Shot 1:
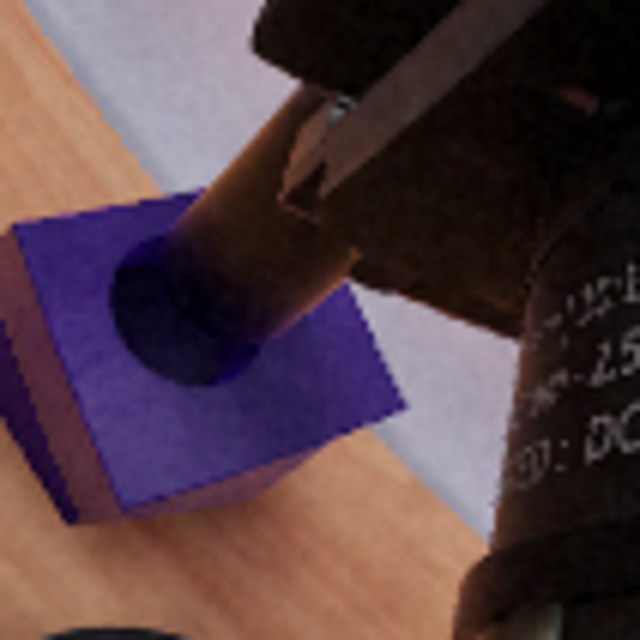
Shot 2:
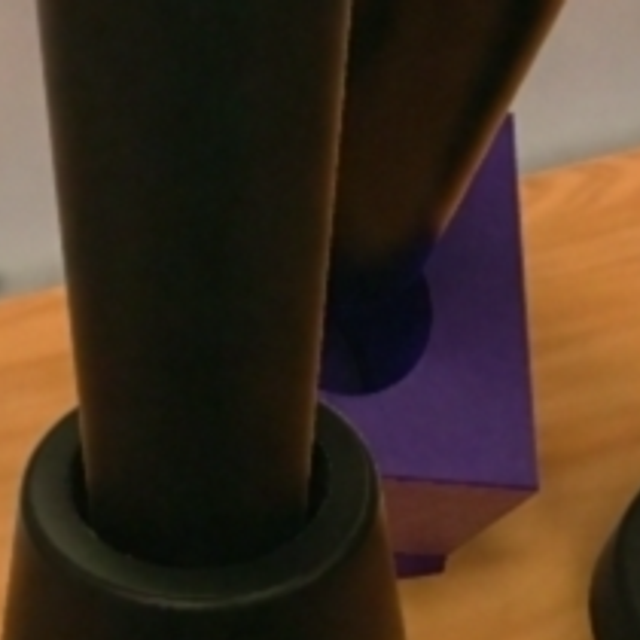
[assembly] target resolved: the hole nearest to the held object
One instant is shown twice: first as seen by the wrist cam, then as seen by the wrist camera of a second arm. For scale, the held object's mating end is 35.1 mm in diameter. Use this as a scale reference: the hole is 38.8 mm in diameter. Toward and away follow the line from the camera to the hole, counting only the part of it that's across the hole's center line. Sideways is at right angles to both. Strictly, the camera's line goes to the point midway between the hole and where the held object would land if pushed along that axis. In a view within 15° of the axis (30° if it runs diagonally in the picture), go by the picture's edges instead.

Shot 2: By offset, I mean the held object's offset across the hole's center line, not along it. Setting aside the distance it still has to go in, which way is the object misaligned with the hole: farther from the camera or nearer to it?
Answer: Farther
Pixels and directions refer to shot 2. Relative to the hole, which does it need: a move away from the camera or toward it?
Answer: toward
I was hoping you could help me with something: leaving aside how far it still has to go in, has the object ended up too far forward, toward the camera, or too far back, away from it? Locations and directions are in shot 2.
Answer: back
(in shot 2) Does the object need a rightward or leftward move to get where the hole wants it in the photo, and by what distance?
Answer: Rightward, 8 mm
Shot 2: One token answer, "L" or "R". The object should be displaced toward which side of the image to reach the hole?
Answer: R
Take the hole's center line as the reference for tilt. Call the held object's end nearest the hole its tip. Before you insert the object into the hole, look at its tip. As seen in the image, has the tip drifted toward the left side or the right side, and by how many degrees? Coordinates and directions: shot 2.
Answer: The right side, 9 degrees
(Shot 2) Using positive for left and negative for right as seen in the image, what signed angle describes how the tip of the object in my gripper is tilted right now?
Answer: -9°
